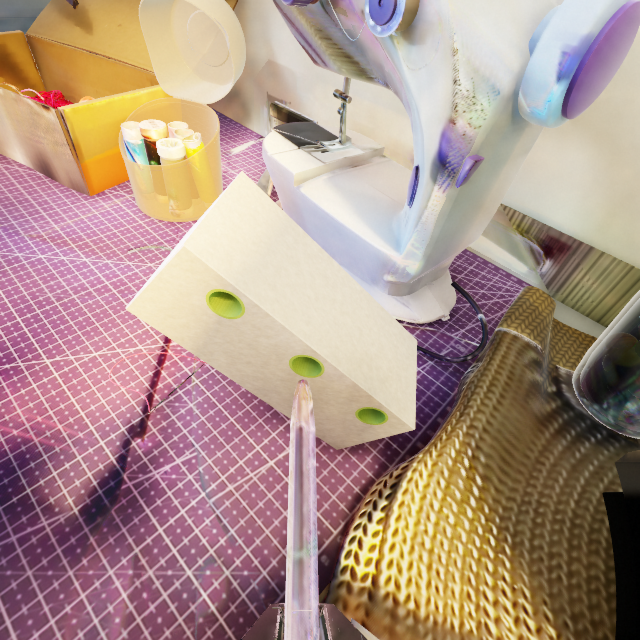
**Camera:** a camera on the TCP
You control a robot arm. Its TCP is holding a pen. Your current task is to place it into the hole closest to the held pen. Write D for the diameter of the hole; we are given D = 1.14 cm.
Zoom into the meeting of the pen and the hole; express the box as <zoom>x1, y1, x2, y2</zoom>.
<zoom>230, 320, 360, 450</zoom>
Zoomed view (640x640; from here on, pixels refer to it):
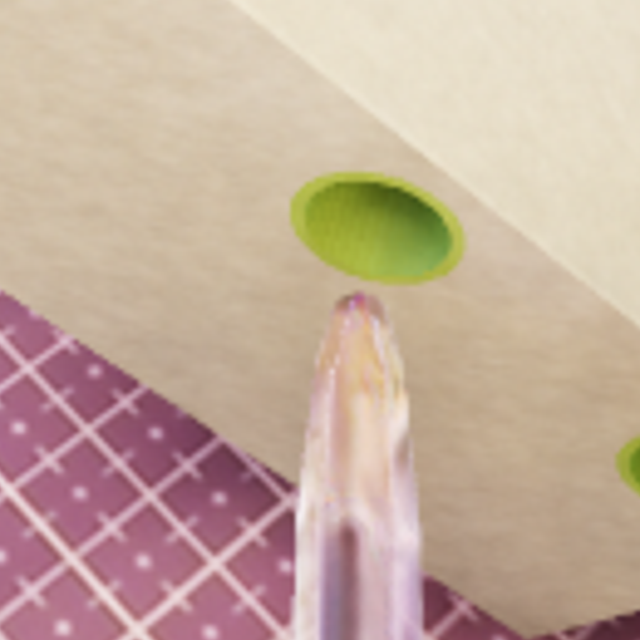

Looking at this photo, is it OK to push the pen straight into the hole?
Not yet. Tilt the pen's tail end 13° left, pivoting on its leading end. Then push it straight in.
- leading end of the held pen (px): (359, 292)
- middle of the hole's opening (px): (377, 229)
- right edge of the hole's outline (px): (450, 250)
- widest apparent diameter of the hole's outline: 151 px
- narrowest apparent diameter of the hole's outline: 89 px
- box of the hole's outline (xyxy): [303, 180, 451, 276]
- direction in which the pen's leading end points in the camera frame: [-0.03, -0.76, 0.65]
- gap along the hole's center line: 5.9 mm
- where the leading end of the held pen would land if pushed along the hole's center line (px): (376, 229)
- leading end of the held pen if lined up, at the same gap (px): (359, 292)
